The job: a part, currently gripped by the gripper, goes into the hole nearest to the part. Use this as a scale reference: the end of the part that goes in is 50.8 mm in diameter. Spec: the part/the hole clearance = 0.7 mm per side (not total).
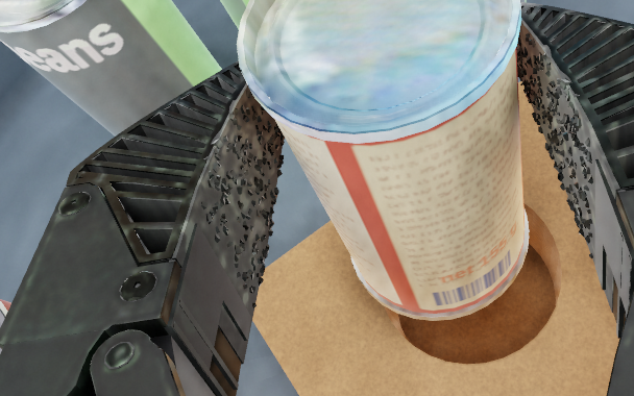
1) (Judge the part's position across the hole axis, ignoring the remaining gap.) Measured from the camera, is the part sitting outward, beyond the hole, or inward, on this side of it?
Outward

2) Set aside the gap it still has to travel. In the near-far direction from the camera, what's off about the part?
It's too far from the camera.

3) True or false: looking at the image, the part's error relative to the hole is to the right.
False

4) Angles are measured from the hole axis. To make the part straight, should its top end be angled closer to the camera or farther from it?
It should be angled closer to the camera.

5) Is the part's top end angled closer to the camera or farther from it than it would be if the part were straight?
It's angled farther from the camera.

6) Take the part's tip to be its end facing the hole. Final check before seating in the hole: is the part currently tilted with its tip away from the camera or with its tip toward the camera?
It is tilted with its tip 8° toward the camera.
